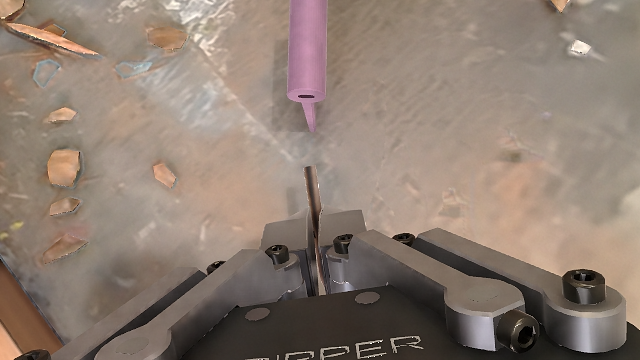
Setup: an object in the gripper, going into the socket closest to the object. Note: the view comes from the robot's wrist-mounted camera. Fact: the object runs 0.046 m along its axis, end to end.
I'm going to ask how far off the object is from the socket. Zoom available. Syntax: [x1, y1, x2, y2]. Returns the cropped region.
[190, 50, 370, 230]
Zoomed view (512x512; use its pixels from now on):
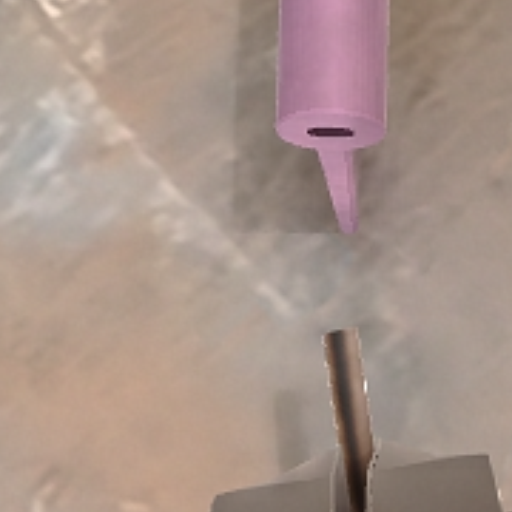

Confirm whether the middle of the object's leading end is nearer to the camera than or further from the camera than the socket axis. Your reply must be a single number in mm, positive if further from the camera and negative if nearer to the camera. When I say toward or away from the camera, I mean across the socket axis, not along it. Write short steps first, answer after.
Leading end at (339, 330), socket at (330, 132)
Gap along the axis ≈ 26.4 mm
Pushed straight in, it lands at (344, 132)
Its miss has a component of 0.0 px further from the camera
Scale that way ≈ 2.57 px/mm
Offset = 0.0 / 2.57 = 0.0 mm
Answer: 0.0

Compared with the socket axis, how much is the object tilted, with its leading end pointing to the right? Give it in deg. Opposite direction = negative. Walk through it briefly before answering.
Leading end at (339, 330)
20 mm back along its center line: (364, 484)
If it were straight, that would be at (336, 487)
The difference has a component of 27.9 px to the right
At about 8.0 px/mm, that's 27.9 / 8.0 = 3.5 mm
Its rear end leans asin(3.5 / 20) = 10° that way, so its leading end points to the left
Answer: -10
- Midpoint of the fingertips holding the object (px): (358, 451)
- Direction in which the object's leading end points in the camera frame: [-0.16, -0.97, 0.20]
